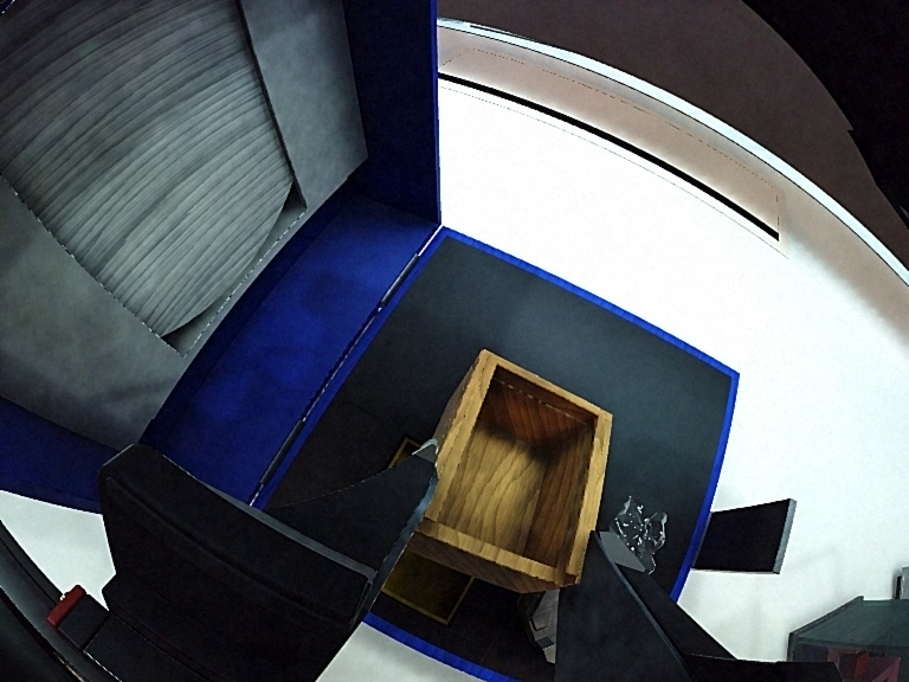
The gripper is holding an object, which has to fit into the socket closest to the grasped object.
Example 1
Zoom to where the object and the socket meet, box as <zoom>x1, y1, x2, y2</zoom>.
<zoom>240, 192, 730, 682</zoom>
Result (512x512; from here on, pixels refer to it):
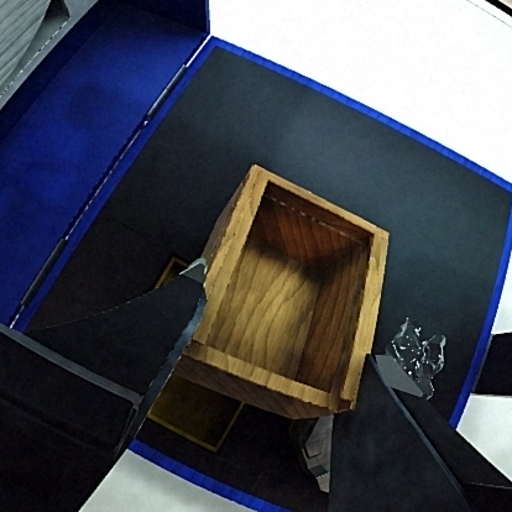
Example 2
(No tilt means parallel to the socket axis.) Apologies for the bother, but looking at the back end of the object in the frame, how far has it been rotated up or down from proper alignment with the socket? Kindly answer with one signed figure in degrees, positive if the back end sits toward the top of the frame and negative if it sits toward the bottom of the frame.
+11°
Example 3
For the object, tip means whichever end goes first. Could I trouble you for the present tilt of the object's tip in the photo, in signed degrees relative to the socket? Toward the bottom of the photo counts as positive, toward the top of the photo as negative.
+11°
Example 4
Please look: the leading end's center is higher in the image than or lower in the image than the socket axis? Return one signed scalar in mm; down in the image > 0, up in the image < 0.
-12.8
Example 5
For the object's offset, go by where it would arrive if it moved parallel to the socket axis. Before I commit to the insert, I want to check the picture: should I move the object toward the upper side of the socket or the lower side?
Move it toward the lower side in the picture.
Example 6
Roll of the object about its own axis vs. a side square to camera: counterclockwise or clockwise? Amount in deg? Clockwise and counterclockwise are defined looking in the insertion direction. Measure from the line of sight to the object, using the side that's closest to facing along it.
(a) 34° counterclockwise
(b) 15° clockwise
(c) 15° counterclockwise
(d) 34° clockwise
a
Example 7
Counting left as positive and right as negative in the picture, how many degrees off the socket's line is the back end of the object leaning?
-16°
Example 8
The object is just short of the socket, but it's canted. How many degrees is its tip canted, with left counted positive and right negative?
+16°
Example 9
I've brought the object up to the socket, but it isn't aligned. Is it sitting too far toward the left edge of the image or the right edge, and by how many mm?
The right edge, 19.3 mm
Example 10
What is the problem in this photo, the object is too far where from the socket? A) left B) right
B
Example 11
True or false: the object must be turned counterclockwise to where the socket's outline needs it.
False
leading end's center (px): (253, 316)
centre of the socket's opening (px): (193, 355)
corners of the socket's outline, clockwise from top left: (171, 252), (294, 315), (217, 457), (91, 387)
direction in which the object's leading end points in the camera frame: [-0.31, 0.57, 0.76]
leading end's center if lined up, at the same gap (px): (191, 356)
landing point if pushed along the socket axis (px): (248, 319)
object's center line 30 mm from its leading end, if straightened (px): (266, 308)
